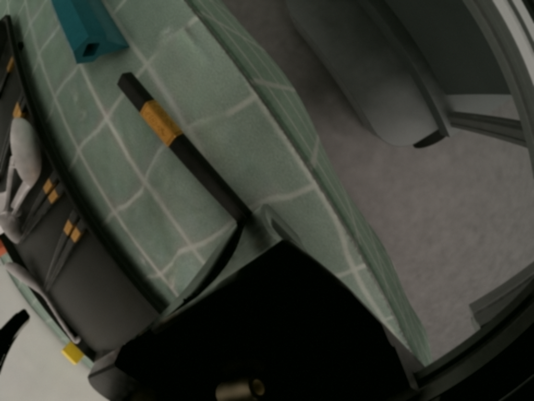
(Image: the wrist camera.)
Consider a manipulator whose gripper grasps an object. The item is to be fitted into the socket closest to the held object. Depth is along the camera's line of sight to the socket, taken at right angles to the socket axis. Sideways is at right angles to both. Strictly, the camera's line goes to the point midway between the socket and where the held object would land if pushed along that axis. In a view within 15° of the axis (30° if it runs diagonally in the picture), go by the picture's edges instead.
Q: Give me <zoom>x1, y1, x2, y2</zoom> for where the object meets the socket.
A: <zoom>30, 0, 190, 160</zoom>
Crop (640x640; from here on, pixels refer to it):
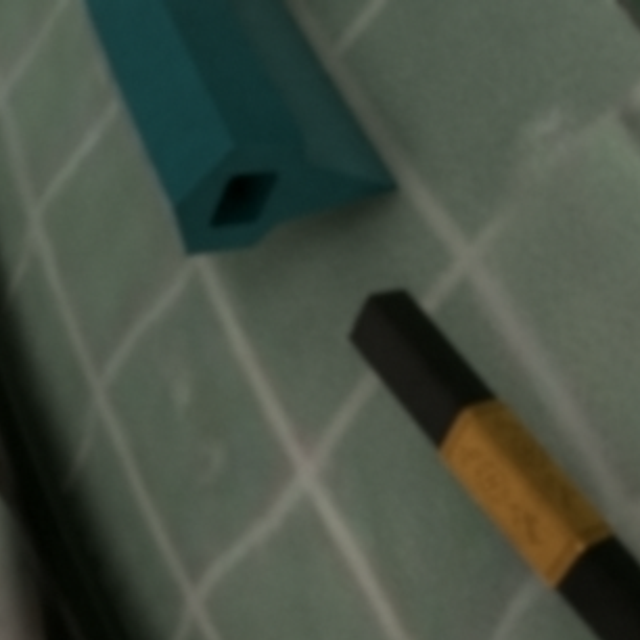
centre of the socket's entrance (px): (244,199)
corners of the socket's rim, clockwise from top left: (229,174), (282,170), (257,222), (206,229)
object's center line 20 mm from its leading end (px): (482,441)
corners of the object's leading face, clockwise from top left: (365,289), (406,283), (381,330), (342,338)
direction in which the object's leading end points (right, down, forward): [-0.65, -0.74, -0.18]
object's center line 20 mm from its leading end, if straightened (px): (465,456)
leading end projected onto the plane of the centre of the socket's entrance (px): (274,138)
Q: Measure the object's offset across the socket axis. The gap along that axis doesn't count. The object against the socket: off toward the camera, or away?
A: toward the camera
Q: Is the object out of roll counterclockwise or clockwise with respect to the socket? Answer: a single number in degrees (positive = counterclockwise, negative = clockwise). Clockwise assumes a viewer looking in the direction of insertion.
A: -1
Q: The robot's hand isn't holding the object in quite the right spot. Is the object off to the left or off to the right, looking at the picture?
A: It's off to the right.
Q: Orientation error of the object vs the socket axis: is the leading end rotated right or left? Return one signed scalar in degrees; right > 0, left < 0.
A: -6
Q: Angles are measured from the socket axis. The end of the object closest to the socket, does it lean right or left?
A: It leans left.
